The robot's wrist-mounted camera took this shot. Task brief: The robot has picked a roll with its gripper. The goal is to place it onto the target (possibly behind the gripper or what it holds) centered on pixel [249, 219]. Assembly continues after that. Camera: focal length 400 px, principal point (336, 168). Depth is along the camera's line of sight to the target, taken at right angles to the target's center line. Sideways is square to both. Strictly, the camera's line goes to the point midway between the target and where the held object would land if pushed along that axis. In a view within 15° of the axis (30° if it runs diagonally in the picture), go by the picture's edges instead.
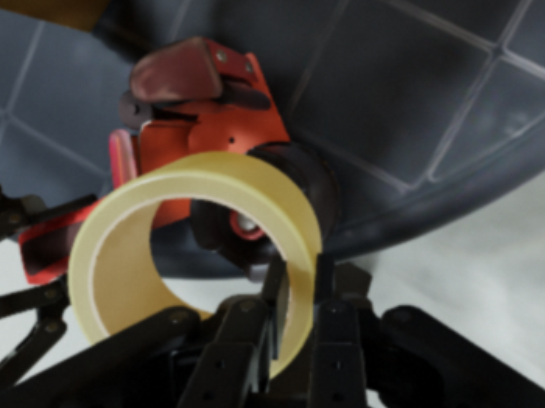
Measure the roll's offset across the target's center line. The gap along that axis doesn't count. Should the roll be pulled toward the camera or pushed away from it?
pulled
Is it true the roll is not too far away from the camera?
No
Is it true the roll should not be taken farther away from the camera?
Yes
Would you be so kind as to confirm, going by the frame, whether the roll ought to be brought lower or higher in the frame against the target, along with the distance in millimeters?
Higher, 6.2 mm
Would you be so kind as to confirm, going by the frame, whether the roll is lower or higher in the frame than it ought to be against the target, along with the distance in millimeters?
Lower, 6.2 mm
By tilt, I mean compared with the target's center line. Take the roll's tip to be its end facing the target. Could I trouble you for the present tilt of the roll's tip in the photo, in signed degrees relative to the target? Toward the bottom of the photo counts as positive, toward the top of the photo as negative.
-11°
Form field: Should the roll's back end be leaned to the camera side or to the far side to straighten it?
The back end should be leaned 7° to the far side.
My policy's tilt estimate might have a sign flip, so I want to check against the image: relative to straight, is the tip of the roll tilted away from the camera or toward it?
The tip is tilted away from the camera.
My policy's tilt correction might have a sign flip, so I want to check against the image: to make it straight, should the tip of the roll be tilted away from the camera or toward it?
The tip should be tilted toward the camera.
